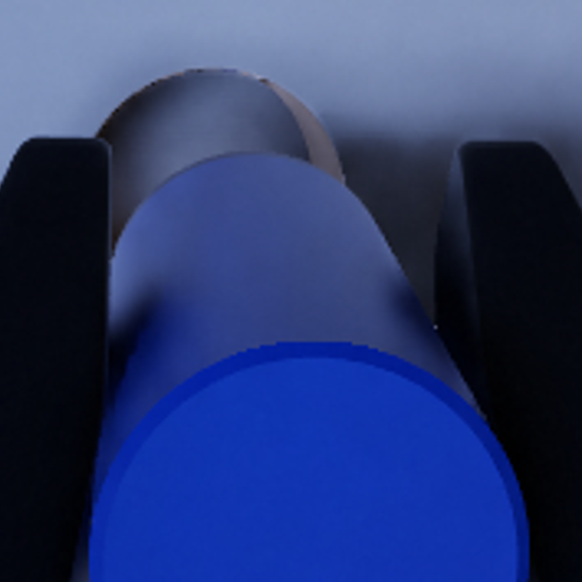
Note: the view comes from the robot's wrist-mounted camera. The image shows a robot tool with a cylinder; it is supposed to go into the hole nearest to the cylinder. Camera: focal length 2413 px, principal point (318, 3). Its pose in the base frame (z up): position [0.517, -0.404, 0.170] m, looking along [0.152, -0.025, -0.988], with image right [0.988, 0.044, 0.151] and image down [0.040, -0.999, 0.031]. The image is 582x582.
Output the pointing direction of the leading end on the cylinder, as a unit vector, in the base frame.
[0.08, 0.05, -1.00]
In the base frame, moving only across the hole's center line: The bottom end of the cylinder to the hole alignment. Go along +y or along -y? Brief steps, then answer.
Move right ≈ -0.7 mm, along [1.00, 0.04, 0.00]
Move down in the image ≈ -3.3 mm, along [0.04, -1.00, 0.00]
y: -0.7 × 0.04 + -3.3 × -1.0 = 3.3 mm
Answer: +y
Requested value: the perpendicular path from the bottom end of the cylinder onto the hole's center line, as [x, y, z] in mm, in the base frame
[-0.8, 3.3, 0.0]
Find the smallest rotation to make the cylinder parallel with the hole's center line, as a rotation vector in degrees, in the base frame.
[-3, 5, 0]
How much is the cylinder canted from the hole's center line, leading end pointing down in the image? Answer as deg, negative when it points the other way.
-3
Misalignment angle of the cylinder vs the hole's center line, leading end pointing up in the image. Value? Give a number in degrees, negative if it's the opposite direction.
3
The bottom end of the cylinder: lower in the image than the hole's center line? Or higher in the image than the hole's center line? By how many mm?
Lower, 3.3 mm
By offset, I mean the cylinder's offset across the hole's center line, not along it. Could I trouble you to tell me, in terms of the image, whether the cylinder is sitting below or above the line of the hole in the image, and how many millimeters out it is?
Below, 3.3 mm
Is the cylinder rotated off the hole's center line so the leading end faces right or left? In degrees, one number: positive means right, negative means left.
5
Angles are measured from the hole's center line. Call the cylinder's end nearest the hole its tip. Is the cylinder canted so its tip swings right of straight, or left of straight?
Right
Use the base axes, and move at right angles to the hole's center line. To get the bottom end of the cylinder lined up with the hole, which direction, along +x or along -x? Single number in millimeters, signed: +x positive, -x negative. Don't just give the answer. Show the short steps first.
Move right ≈ -0.7 mm, along [1.00, 0.04, 0.00]
Move down in the image ≈ -3.3 mm, along [0.04, -1.00, 0.00]
x: -0.7 × 1.0 + -3.3 × 0.04 = -0.8 mm
Answer: -0.8
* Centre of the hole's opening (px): (211, 203)
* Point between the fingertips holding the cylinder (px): (246, 193)
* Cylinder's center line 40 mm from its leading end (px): (291, 482)
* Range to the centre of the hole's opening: 15.2 cm
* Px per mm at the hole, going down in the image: 15.9
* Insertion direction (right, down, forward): [-0.15, -0.03, 0.99]
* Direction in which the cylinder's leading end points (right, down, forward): [-0.07, -0.08, 0.99]
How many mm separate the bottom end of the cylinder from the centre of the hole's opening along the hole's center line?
Hard to tell from nearly end-on: roughly 6 to 22 mm. A look from the side would help.
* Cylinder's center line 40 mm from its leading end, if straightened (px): (372, 436)
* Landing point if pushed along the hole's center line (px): (222, 256)
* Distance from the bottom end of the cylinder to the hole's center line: 3.4 mm
